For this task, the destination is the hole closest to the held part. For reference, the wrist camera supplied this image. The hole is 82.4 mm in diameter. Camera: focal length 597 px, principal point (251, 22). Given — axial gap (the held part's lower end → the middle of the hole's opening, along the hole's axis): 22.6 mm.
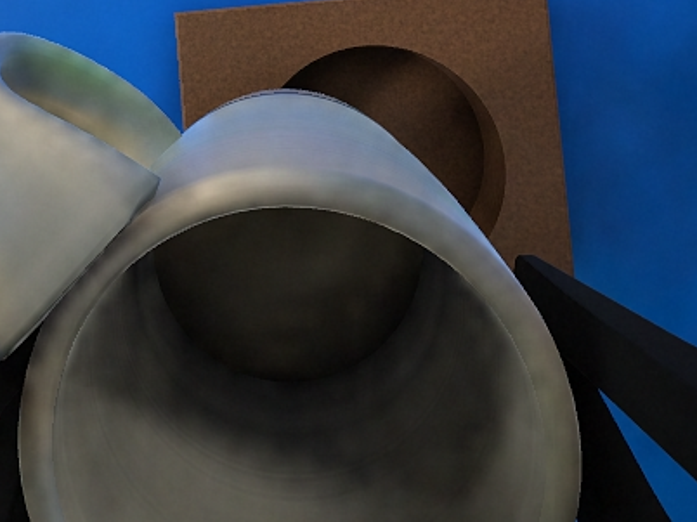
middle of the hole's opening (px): (376, 170)
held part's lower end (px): (285, 223)
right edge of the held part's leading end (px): (421, 225)
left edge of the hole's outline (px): (251, 166)
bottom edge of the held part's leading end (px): (286, 361)
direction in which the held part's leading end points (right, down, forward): [0.03, 0.04, 1.00]
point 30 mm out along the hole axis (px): (386, 193)
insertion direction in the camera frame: [0.11, 0.02, 0.99]
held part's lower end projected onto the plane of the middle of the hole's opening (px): (289, 202)
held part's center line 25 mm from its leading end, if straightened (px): (280, 254)
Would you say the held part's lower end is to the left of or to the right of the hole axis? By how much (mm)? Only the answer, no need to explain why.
29 mm left
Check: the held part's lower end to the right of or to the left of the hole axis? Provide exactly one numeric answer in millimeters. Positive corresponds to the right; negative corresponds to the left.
-29
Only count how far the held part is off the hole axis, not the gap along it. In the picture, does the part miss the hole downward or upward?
It misses downward in the picture.
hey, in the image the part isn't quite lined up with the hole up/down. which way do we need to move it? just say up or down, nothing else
up
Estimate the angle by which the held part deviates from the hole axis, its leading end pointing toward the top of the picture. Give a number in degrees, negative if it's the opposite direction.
-1
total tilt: 5°
